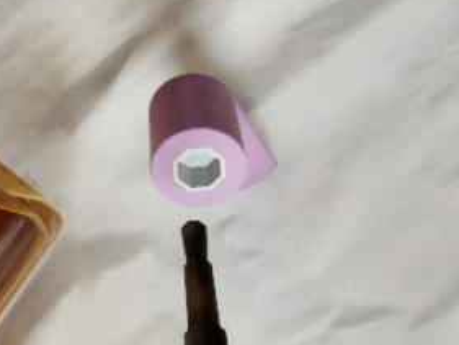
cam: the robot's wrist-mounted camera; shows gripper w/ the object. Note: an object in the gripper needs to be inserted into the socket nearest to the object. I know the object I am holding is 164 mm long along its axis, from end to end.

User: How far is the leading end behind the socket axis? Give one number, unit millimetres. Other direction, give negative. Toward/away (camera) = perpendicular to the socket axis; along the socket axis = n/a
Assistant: 0
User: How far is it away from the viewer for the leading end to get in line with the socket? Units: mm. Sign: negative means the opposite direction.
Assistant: 0
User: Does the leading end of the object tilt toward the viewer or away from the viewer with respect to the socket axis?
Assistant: Away
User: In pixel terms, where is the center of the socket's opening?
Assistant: [199, 169]
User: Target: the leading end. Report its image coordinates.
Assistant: [193, 230]
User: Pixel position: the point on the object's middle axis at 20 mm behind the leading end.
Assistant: [198, 270]
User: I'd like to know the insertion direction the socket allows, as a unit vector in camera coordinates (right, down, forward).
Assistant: [-0.04, -0.52, 0.85]
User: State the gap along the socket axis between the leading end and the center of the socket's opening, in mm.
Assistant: 25
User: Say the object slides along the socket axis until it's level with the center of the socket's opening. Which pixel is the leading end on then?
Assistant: [187, 171]
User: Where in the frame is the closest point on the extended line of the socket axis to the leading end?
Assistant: [206, 228]
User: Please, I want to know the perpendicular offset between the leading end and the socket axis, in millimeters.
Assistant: 3
